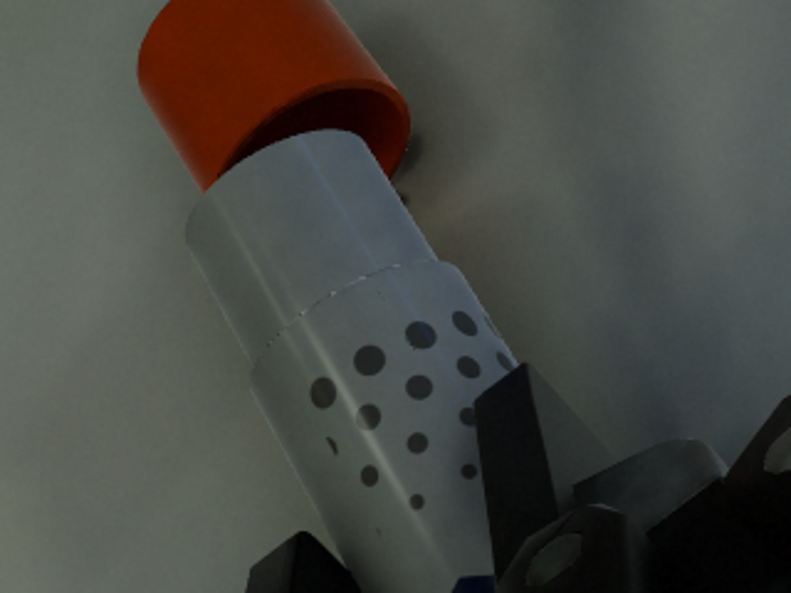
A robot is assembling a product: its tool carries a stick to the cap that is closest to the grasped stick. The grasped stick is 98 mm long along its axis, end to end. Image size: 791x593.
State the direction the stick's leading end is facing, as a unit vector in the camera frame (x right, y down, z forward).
[-0.47, -0.81, 0.34]

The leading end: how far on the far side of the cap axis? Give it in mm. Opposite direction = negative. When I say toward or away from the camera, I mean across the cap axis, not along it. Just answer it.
-10

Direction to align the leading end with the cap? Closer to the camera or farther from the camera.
farther

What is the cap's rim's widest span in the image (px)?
203 px

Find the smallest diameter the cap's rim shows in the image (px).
121 px

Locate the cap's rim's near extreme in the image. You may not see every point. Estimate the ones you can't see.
(280,112)

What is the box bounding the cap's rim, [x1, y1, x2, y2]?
[223, 87, 404, 241]

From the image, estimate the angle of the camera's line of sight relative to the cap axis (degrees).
54°

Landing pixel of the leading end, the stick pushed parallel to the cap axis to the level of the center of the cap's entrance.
(248,153)

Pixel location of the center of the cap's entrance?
(315,167)

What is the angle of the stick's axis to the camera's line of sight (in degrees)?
63°

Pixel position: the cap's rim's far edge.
(346,216)

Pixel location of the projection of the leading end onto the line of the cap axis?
(345,210)

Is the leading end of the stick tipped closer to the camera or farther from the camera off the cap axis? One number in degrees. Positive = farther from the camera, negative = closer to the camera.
-9

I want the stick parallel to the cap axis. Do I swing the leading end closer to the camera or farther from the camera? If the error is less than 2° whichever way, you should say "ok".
farther

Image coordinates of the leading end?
(278,198)
